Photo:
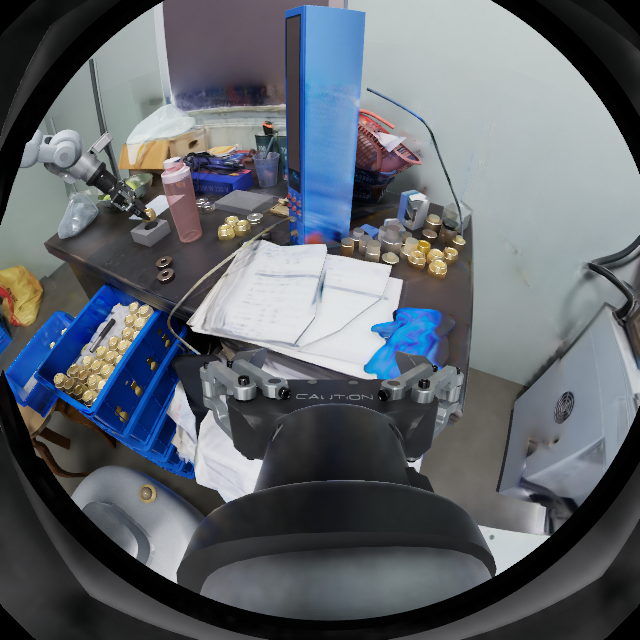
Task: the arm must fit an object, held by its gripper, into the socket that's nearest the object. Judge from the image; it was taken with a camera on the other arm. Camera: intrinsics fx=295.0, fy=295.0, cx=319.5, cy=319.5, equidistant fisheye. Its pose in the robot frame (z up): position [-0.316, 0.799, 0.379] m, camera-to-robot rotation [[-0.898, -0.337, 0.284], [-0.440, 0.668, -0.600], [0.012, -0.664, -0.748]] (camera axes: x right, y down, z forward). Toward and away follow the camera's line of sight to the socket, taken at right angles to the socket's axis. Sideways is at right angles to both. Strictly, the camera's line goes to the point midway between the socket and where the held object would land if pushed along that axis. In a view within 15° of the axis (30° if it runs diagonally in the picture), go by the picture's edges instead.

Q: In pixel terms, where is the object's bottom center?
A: (149, 219)
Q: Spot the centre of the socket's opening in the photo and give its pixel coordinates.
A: (151, 225)
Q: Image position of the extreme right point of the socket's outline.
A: (158, 222)
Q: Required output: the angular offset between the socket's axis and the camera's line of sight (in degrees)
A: 66
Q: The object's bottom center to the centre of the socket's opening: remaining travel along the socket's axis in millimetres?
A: Unclear at this size: roughly 8 to 94 mm. A closer look would settle it.
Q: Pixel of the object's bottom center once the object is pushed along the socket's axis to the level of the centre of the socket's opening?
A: (151, 225)
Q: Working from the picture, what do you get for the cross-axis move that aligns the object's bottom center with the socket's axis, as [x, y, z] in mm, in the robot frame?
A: [-1.7, 2.5, 0.0]
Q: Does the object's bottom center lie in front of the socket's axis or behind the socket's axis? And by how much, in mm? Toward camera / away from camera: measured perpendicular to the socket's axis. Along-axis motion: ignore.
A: Hard to tell from this view: somewhere between 21.0 mm in front and 8.0 mm behind. A closer look or another angle would help.
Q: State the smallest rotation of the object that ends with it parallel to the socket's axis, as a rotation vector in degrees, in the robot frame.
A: [-4, 2, 0]
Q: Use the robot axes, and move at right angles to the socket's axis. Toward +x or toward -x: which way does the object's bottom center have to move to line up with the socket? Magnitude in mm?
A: Unclear from this view: somewhere between 18.0 mm -x and 2.0 mm +x. A closer look or another angle would help.
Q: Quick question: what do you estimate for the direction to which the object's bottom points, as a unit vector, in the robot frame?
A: [0.03, 0.07, -1.00]
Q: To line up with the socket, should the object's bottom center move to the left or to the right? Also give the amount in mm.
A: Can't tell exactly from this view: probably between 8.0 mm left and 4.0 mm right. A closer look or another angle would help.
